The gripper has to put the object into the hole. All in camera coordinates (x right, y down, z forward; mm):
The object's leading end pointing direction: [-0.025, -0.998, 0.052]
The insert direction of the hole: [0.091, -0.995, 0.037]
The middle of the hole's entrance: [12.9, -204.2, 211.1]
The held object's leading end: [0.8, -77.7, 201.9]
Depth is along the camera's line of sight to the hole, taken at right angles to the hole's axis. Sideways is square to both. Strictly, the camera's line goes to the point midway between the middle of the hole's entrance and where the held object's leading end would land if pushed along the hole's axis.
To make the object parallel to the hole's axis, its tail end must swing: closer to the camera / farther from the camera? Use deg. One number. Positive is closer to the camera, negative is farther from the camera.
-1.1

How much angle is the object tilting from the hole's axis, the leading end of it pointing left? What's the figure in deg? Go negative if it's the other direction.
6.7

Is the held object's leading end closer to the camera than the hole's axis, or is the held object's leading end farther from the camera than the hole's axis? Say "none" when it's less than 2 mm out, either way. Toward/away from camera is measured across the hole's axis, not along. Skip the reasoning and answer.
Closer

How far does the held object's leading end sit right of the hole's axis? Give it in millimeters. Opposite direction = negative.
-0.6
